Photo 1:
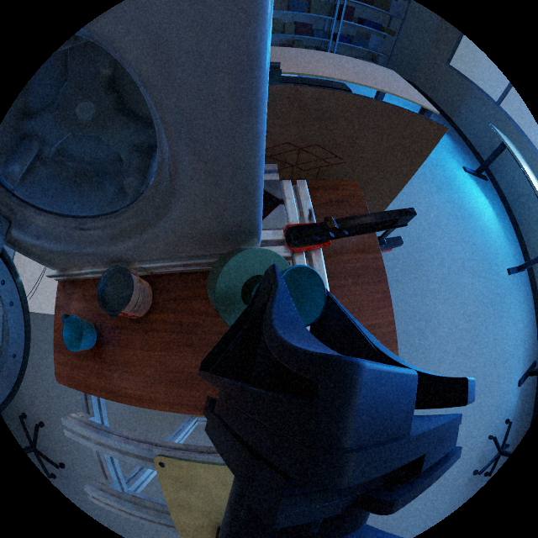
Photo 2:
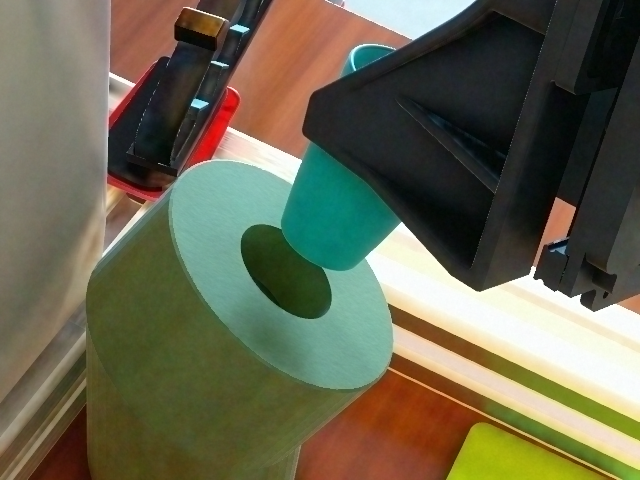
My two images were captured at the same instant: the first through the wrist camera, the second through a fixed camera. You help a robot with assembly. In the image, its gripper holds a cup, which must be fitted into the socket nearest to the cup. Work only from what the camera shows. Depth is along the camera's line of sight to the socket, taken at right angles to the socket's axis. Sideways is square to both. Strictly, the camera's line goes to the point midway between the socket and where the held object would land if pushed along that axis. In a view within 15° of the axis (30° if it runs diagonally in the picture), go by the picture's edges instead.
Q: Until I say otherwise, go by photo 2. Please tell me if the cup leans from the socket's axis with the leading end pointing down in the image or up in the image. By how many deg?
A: Down, 12°
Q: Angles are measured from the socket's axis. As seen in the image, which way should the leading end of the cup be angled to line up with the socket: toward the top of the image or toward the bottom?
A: top
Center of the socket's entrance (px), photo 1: (258, 292)
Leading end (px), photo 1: (265, 296)
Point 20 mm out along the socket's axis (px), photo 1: (267, 297)
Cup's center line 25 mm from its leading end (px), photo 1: (279, 296)
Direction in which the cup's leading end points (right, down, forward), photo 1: [-0.45, 0.11, 0.88]
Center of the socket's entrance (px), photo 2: (286, 270)
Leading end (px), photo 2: (318, 242)
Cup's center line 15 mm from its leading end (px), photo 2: (344, 202)
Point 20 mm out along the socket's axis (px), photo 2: (331, 229)
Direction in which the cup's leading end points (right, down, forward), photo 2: [-0.47, 0.73, 0.49]
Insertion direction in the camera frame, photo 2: [-0.63, 0.58, 0.52]
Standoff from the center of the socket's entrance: 1.37 cm
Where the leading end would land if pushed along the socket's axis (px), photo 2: (288, 270)
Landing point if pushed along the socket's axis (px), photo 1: (258, 293)
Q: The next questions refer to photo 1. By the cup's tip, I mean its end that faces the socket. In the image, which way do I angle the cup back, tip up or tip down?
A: Tip up
